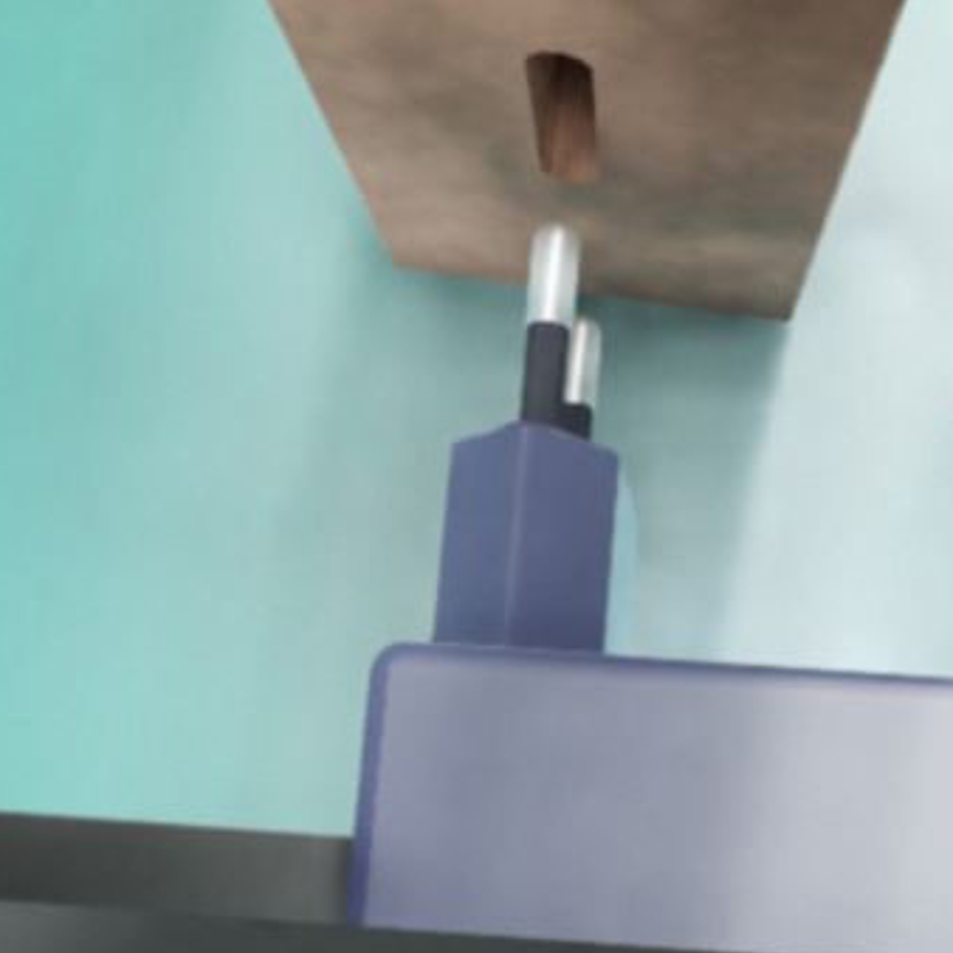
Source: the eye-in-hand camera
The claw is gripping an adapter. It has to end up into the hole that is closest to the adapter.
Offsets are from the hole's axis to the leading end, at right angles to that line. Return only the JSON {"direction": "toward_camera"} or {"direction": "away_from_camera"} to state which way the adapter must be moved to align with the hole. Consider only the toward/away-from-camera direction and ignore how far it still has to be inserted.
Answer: {"direction": "toward_camera"}

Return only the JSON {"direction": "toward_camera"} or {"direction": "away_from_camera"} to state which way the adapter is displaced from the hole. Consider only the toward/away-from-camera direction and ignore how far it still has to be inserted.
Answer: {"direction": "away_from_camera"}

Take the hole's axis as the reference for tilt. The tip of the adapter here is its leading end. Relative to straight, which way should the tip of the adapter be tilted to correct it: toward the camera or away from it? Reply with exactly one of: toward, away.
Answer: toward

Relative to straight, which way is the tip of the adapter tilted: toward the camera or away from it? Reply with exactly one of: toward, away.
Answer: away

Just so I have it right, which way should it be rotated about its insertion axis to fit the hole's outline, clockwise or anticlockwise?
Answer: Clockwise

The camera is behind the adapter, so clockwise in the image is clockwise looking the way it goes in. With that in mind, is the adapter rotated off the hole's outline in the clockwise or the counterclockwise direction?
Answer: It's rotated off in the counterclockwise direction.

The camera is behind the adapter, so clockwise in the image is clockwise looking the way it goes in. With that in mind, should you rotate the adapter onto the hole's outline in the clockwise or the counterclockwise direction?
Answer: Rotate it in the clockwise direction.

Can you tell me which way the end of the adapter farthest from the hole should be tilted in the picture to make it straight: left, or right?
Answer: Left

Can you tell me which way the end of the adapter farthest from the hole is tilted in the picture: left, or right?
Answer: Right

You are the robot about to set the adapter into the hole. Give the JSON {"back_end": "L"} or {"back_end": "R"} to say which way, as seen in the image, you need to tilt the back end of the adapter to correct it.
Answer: {"back_end": "L"}

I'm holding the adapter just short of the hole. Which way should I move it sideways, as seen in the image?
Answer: Left.
